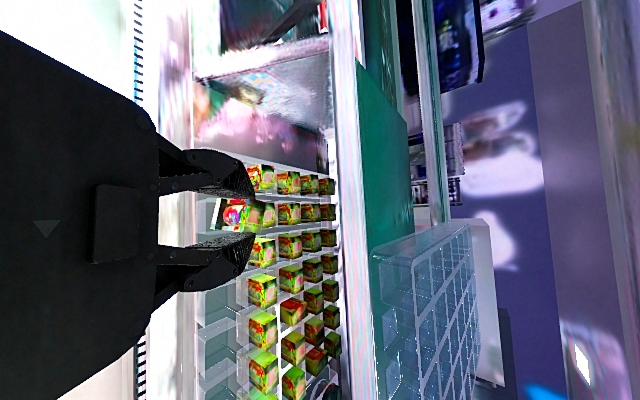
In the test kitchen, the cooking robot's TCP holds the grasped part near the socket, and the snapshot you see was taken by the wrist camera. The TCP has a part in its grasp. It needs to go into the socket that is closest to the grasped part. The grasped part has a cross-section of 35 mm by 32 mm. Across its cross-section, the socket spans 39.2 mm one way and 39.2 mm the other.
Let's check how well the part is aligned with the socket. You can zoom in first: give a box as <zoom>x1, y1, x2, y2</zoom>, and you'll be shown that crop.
<zoom>200, 170, 300, 270</zoom>
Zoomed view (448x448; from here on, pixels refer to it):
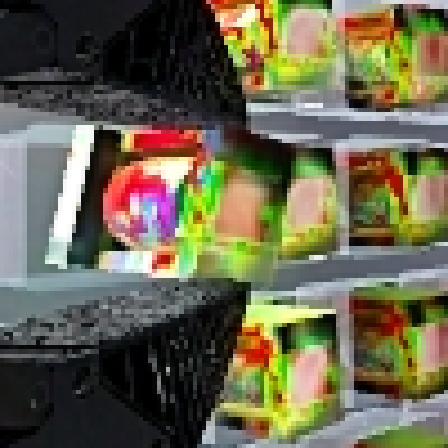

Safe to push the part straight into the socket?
No. Roll the part 12° anticlockwise, as seen from its rear end. Then slide it straight in.

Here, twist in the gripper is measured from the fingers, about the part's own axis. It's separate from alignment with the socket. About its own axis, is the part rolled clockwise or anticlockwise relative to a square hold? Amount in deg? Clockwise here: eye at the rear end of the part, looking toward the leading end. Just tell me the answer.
clockwise, 12°
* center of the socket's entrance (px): [111, 205]
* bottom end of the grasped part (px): [121, 207]
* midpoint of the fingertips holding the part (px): [231, 205]
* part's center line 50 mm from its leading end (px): [242, 205]
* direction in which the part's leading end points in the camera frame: [-0.81, 0.06, 0.58]
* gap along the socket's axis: 3.5 mm
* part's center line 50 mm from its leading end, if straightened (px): [236, 203]
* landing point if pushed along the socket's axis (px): [115, 207]
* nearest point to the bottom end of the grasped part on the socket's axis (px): [118, 205]
